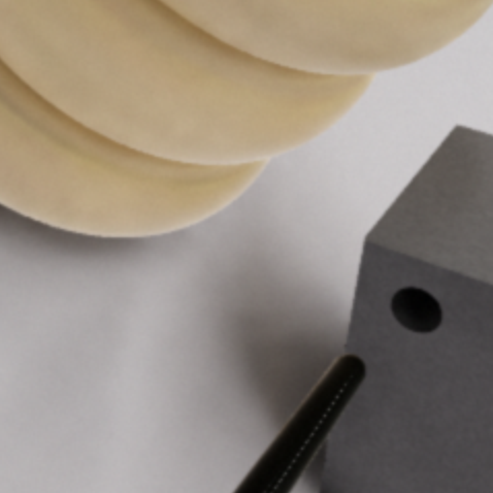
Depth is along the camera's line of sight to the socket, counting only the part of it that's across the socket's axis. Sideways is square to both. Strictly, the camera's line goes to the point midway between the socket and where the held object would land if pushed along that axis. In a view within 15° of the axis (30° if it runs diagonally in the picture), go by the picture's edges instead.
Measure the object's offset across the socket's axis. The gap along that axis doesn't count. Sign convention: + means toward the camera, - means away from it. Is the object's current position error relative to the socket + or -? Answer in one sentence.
The error is +.
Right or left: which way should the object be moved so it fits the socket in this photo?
right
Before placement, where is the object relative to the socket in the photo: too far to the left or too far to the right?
It's too far to the left.
